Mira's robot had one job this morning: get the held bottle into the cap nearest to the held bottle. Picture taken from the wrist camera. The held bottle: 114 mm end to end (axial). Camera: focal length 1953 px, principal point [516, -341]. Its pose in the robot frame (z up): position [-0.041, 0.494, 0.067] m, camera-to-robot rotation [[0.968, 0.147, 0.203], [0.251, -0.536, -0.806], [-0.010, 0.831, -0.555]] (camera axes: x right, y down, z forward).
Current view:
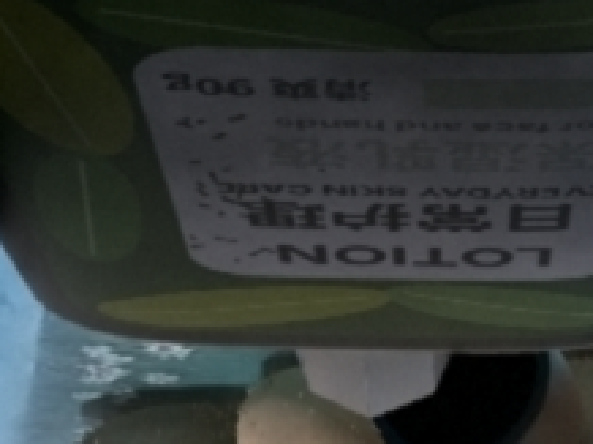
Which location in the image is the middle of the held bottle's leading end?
[374, 328]
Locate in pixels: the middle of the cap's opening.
[455, 368]
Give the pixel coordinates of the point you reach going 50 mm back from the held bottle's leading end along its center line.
[356, 131]
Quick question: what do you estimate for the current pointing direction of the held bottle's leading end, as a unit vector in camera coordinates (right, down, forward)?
[-0.03, 0.58, 0.81]
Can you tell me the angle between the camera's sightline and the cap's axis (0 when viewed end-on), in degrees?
18°
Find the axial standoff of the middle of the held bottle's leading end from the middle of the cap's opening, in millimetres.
27.3 mm
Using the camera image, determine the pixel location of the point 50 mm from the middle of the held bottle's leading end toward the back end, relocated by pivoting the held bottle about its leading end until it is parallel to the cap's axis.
[221, 152]
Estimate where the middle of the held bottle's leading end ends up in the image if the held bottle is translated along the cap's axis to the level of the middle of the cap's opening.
[433, 396]
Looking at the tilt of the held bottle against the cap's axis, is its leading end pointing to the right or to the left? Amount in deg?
left, 12°
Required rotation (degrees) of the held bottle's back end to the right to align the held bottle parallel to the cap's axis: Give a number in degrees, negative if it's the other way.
-12
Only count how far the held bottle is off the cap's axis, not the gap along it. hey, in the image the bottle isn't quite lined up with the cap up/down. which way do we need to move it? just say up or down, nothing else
up
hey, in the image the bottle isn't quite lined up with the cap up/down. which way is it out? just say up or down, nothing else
down
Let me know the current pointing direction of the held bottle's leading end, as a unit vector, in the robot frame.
[0.22, -0.97, 0.03]
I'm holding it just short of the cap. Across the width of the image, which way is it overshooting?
To the left.
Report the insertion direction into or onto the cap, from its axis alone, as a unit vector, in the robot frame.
[0.42, -0.91, 0.00]
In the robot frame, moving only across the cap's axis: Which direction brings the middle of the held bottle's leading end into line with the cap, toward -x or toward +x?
+x
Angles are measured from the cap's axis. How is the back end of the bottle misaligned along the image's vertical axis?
Tilted up
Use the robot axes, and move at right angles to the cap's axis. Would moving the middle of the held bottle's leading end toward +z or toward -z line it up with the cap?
-z
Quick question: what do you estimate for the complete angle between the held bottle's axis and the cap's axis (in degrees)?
12°
